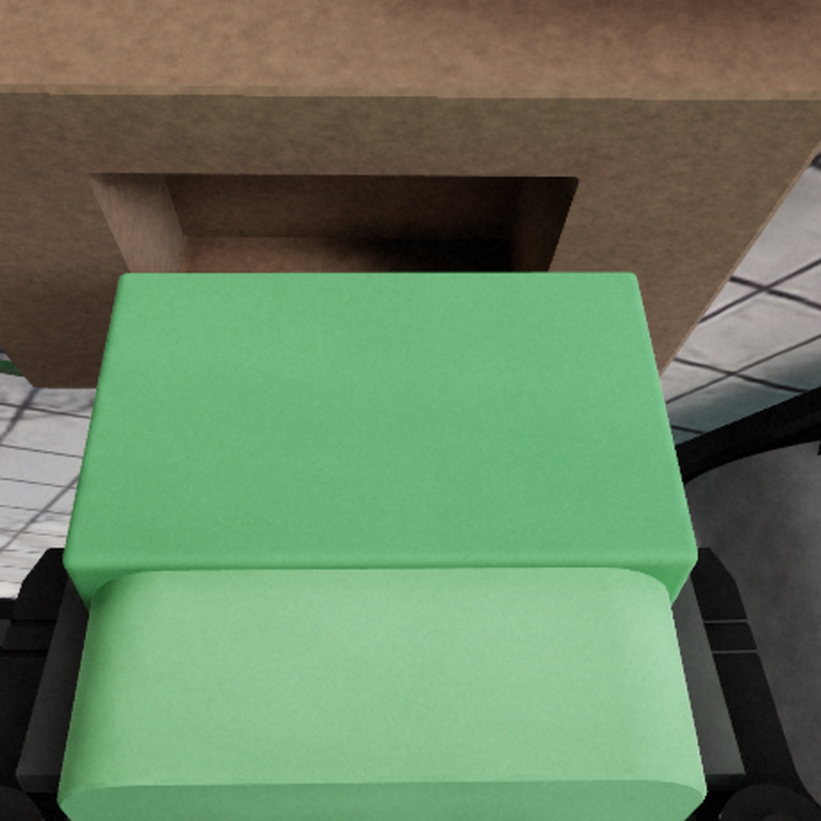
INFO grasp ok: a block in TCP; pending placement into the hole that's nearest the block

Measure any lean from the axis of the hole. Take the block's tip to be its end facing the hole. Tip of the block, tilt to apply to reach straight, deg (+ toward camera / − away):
13.9°
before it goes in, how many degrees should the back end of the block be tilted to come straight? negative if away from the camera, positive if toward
-13.9°
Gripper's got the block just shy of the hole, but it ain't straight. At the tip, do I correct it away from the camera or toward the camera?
Toward
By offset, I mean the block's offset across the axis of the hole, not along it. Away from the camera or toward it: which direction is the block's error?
Toward the camera.
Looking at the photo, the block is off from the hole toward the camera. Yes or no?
Yes
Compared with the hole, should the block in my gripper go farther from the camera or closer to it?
It should go farther from the camera.
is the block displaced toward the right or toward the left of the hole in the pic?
toward the right
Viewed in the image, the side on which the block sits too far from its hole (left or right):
Right
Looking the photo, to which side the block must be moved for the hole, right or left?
Left
